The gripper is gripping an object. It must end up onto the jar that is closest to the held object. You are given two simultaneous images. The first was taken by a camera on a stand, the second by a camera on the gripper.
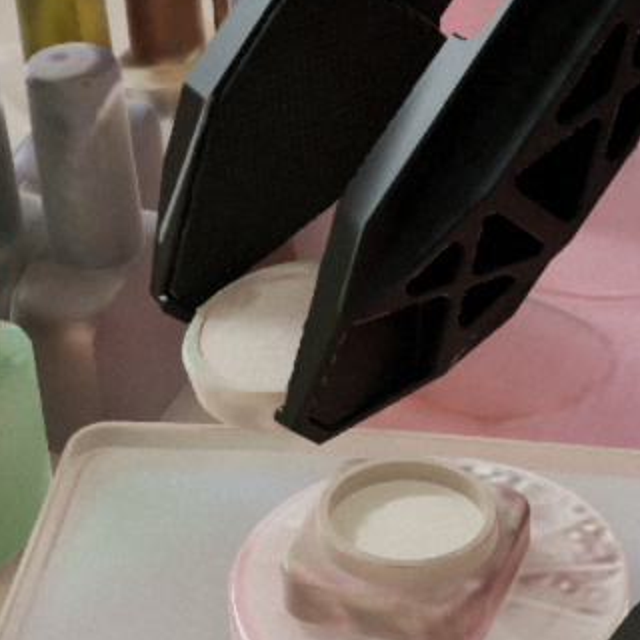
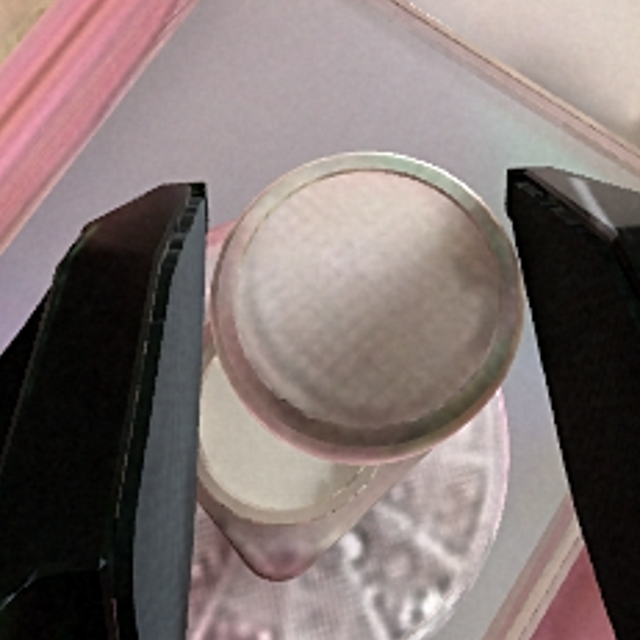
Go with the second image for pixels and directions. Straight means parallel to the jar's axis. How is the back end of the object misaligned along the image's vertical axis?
Tilted up
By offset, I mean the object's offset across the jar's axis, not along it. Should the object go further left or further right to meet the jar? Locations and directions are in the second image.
left
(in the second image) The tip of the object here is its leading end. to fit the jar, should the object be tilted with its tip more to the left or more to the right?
right
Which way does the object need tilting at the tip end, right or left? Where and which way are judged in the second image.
Right
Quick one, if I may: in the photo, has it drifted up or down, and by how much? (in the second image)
Up, 10 mm
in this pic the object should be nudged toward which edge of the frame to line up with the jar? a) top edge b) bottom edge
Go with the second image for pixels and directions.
b
